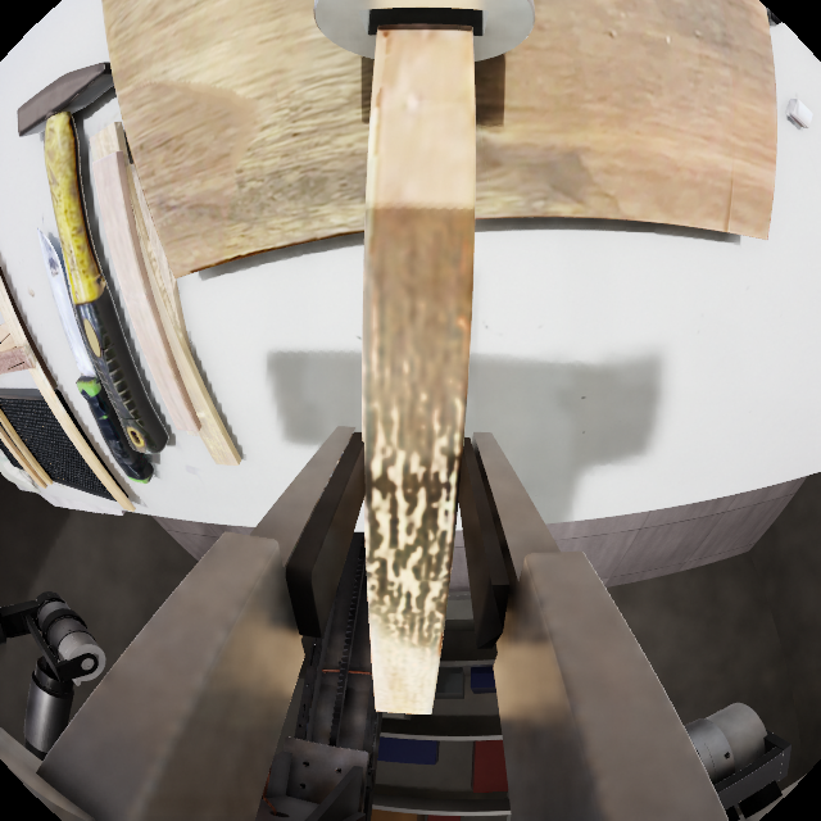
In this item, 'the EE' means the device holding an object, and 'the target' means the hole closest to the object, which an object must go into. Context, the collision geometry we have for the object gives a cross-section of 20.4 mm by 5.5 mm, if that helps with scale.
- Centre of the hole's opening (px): (424, 21)
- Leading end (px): (425, 30)
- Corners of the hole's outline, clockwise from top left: (357, 10), (489, 10), (483, 36), (367, 35)
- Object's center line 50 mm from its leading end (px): (420, 225)
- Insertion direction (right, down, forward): [0.03, -0.91, -0.40]
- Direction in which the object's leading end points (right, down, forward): [0.03, -0.96, -0.28]

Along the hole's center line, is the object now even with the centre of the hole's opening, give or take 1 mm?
Yes
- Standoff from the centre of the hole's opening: 0.04 cm
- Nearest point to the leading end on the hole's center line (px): (424, 22)
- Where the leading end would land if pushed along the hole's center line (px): (425, 29)

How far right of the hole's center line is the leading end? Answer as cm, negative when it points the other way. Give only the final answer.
+0.03

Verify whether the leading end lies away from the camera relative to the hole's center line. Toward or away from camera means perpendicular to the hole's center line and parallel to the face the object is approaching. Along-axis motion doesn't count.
Yes

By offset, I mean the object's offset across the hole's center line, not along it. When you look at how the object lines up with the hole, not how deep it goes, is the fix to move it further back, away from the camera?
No

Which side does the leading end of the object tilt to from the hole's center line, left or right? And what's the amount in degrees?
0 degrees

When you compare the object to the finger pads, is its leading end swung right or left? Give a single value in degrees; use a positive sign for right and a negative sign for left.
0

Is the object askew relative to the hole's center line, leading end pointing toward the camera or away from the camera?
Away

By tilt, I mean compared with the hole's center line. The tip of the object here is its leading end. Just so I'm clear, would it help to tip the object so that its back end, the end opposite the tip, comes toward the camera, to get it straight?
No

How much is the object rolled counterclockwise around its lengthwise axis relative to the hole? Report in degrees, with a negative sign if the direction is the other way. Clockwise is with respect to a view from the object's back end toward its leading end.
-1
